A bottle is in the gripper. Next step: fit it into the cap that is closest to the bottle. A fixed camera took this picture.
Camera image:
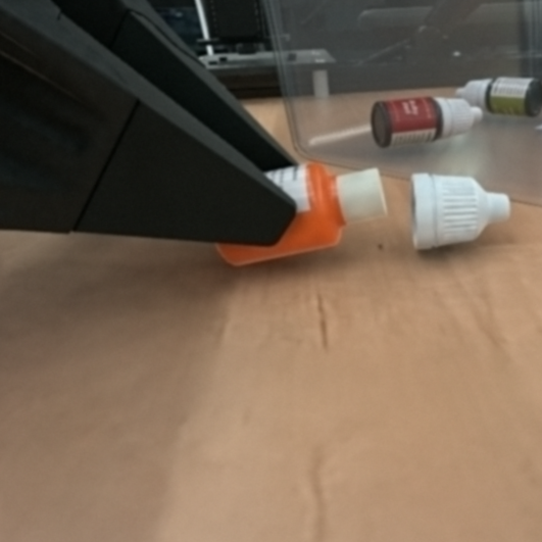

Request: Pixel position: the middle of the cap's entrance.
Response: (413, 211)
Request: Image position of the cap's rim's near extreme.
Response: (415, 212)
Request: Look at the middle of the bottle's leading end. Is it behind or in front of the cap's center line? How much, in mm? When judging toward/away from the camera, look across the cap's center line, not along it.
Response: Can't tell exactly from this view: somewhere between 8.0 mm in front and 7.0 mm behind. A closer look or another angle would help.
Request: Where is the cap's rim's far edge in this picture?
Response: (411, 211)
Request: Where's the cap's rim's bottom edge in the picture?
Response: (415, 243)
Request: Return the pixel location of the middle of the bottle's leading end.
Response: (381, 192)
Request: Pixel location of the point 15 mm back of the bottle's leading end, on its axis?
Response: (315, 206)
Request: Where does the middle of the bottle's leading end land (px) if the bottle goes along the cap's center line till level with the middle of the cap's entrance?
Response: (414, 190)
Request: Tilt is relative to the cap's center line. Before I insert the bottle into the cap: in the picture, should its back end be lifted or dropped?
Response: Lifted
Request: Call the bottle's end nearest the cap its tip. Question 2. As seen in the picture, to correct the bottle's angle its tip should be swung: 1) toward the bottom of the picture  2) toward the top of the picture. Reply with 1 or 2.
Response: 1
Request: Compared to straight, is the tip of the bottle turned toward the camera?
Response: Yes
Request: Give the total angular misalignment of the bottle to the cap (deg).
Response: 10 degrees
